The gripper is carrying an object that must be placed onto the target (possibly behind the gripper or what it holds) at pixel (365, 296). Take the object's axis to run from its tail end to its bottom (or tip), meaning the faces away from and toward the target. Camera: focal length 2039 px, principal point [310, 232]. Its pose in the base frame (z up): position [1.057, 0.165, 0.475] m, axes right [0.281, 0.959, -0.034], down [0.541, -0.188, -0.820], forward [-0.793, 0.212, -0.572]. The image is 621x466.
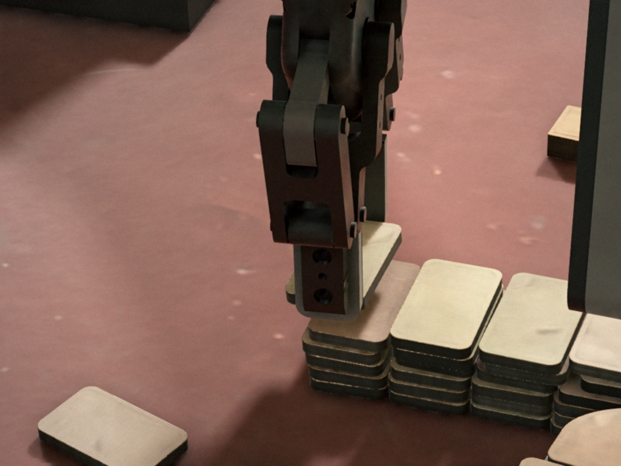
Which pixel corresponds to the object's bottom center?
[345, 269]

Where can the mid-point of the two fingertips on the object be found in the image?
[342, 256]

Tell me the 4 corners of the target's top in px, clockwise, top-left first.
[347, 251], [424, 264], [384, 344], [303, 329]

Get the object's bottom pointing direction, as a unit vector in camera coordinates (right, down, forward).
[0.10, 0.82, 0.56]

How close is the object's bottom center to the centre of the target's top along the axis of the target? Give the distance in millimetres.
12 mm

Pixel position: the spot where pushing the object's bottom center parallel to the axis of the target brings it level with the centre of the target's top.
[346, 296]

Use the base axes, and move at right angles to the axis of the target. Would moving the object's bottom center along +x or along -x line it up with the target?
+x

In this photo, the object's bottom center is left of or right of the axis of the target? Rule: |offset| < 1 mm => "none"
Left

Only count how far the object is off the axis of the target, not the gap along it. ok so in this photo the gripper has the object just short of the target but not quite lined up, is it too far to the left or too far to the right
too far to the left

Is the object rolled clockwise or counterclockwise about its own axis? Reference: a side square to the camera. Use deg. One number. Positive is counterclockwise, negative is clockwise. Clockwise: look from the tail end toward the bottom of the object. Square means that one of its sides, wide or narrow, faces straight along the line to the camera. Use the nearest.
-23.0

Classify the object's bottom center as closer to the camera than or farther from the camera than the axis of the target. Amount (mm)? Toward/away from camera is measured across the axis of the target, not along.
1 mm farther

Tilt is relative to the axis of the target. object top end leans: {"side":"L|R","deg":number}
{"side":"L","deg":3.7}

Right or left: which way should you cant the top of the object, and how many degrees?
Right, 3.7 degrees

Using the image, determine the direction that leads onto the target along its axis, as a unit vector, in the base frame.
[0.00, 0.00, -1.00]

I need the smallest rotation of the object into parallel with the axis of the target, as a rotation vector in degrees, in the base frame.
[-3, 2, 0]

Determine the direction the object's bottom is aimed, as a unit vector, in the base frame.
[0.03, 0.06, -1.00]

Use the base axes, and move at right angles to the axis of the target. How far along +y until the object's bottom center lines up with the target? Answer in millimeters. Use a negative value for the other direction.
6

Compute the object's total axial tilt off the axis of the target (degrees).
3.8
